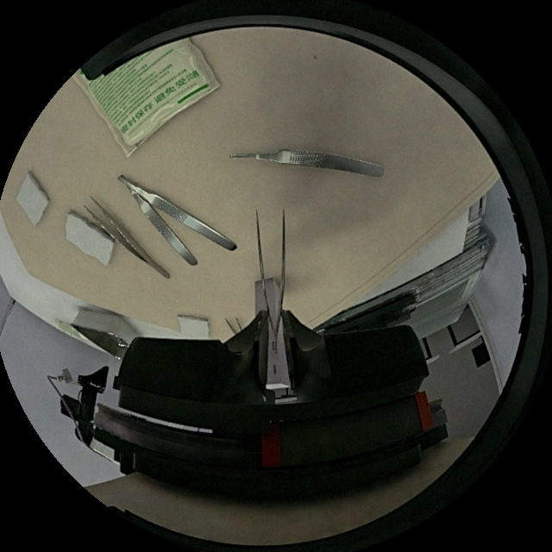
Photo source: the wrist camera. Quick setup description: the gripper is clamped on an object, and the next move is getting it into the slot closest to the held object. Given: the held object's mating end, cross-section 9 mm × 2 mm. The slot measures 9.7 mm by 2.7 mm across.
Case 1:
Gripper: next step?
Swing the object's back end 15 degrees left and 10 degrees toward the bottom of the picture, pivoting on its leading end. Move the object 3.4 mm left and 6.6 mm toward the top of the picture. Then guide it straight in.
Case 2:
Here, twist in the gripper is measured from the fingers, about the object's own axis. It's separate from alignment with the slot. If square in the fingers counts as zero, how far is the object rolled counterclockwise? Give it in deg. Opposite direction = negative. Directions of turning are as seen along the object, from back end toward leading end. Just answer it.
2
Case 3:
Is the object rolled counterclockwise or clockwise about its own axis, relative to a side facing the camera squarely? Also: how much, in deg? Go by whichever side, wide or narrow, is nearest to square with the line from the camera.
counterclockwise, 2 degrees
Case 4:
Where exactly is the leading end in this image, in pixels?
(276, 351)
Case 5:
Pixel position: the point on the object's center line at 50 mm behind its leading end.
(274, 322)
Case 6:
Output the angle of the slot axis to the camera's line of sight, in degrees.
24 degrees
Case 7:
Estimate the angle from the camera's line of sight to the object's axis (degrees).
26 degrees
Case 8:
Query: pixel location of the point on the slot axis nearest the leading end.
(272, 345)
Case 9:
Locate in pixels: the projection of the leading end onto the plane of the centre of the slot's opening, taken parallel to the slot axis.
(276, 352)
